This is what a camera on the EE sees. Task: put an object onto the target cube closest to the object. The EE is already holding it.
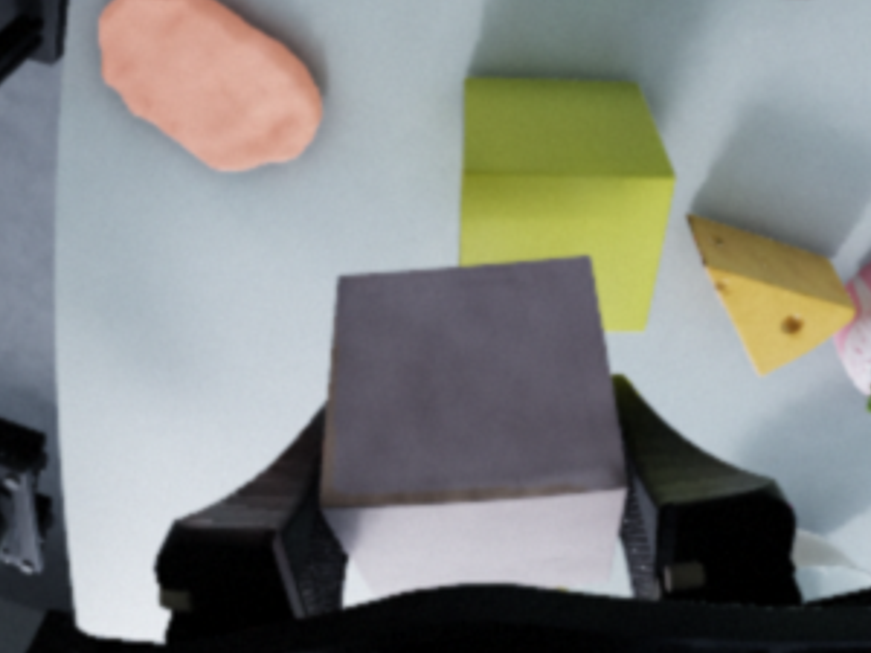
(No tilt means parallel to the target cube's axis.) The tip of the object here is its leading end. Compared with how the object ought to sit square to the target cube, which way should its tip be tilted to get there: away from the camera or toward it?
Away from the camera

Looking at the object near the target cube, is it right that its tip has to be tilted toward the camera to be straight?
No

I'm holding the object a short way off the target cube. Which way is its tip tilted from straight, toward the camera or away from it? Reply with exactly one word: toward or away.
toward

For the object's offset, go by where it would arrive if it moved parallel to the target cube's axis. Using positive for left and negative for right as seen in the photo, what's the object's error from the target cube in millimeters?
+26 mm

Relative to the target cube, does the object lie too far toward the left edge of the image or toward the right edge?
It lies too far toward the left edge.

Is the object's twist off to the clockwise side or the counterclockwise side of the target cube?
counterclockwise

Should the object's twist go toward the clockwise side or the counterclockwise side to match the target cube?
clockwise
